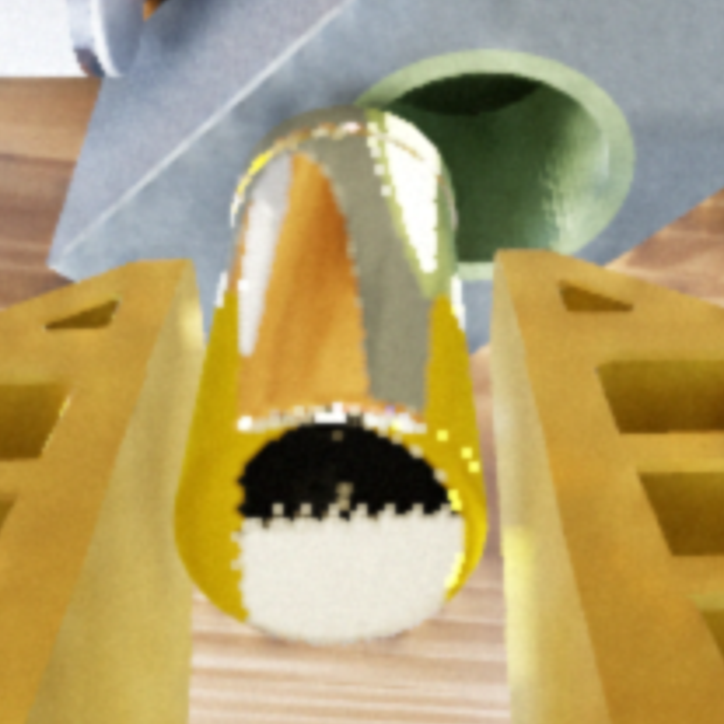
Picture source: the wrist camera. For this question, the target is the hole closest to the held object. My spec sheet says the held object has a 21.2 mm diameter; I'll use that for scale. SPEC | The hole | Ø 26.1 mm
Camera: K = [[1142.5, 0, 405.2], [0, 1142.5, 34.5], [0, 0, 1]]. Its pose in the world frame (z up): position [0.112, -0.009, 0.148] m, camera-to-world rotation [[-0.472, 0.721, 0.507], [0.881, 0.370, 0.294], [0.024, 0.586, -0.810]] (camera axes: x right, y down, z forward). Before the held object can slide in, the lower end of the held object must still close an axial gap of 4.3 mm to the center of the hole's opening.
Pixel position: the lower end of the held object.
(344, 202)

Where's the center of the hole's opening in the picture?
(479, 174)

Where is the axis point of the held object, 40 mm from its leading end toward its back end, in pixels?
(334, 525)

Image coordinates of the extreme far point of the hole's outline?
(478, 263)

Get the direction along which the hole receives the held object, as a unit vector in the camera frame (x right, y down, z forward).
[-0.02, -0.59, 0.81]

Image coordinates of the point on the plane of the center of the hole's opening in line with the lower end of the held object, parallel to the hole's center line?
(345, 172)

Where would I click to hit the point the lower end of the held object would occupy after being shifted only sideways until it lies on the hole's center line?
(482, 204)

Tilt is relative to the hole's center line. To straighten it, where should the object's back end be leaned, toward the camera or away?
It should be leaned away from the camera.

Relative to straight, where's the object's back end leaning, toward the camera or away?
It's leaning toward the camera.

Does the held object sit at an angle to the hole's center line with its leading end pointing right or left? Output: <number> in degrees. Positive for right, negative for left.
-1.0

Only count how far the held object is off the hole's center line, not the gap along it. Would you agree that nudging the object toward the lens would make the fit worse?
Yes

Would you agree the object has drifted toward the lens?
Yes

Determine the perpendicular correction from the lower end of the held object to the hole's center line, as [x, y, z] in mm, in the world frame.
[-5.9, 12.1, 0.0]

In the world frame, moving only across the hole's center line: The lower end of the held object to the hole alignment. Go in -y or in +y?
+y

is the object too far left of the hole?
yes

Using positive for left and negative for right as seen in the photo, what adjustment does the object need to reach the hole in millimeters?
-13 mm
